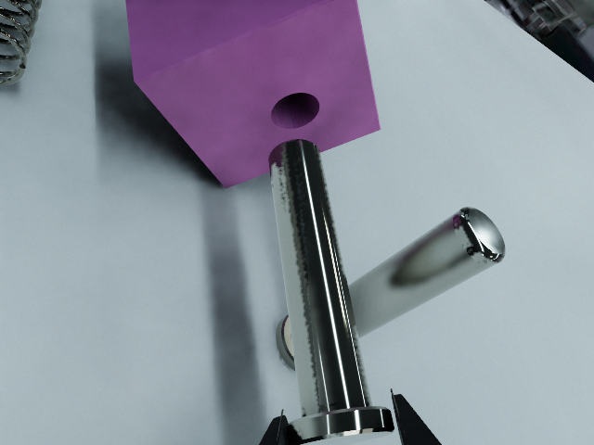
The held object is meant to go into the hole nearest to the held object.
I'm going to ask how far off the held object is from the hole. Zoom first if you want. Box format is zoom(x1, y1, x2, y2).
zoom(100, 30, 410, 340)
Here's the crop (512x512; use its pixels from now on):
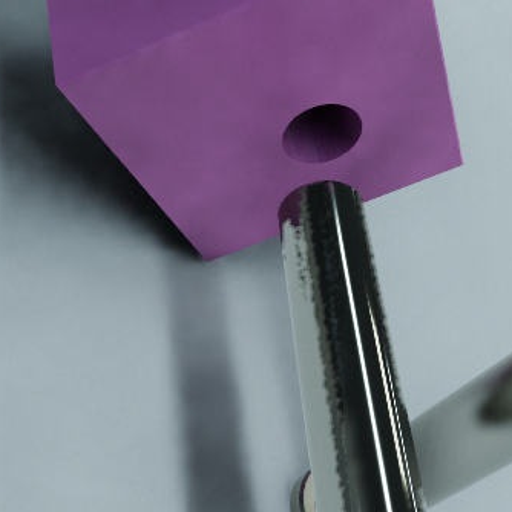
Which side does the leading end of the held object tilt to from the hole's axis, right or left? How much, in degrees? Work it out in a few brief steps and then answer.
Leading end at (320,205)
30 mm back along its center line: (354,407)
If it were straight, that would be at (381,404)
The difference has a component of 26.9 px left
At about 8.66 px/mm, that's 26.9 / 8.66 = 3.1 mm
Its rear end leans asin(3.1 / 30) = 6° that way, so its leading end points right
Final answer: 6° right
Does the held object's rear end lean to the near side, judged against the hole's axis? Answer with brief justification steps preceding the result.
Leading end at (320,205)
30 mm back along its center line: (354,407)
If it were straight, that would be at (381,404)
The difference has a component of 4.3 px to the near side
At about 3.14 px/mm, that's 4.3 / 3.14 = 1.4 mm
Its rear end leans asin(1.4 / 30) = 3° that way, so its leading end points to the far side
Final answer: Yes
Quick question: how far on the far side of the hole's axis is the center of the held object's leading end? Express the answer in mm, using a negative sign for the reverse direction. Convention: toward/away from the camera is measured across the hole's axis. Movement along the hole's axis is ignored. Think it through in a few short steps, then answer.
Leading end at (320,205), hole at (322,135)
Gap along the axis ≈ 15.6 mm
Pushed straight in, it lands at (294,121)
Its miss has a component of 21.5 px to the near side
Scale that way ≈ 4.69 px/mm
Offset = 21.5 / 4.69 = 4.6 mm
Final answer: -4.6
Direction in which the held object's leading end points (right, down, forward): [-0.13, -0.85, 0.51]
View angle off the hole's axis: 49°
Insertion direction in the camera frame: [-0.24, -0.85, 0.47]
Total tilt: 6°
